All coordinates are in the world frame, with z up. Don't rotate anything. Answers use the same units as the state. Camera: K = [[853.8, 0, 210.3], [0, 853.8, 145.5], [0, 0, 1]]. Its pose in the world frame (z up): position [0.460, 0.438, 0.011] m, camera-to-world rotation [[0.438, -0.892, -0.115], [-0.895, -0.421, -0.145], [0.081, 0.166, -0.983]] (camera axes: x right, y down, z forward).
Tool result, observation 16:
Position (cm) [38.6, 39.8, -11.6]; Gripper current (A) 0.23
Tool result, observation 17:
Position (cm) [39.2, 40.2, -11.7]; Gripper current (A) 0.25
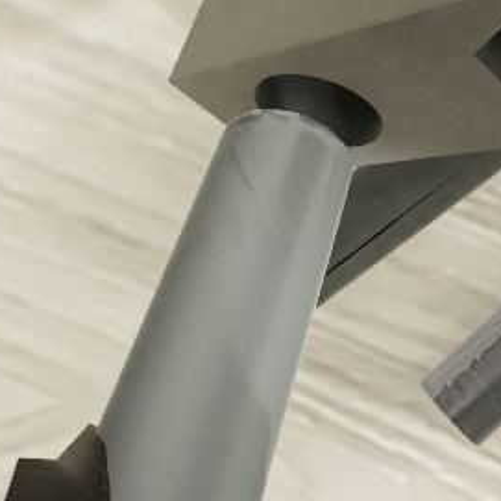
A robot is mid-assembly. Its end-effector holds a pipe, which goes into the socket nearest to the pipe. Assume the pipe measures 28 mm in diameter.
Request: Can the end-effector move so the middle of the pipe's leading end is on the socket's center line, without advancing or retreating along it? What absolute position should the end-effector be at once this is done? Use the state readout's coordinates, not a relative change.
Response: [38.9, 39.7, -12.1]

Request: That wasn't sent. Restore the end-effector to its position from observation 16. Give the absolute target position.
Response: [38.6, 39.8, -11.6]
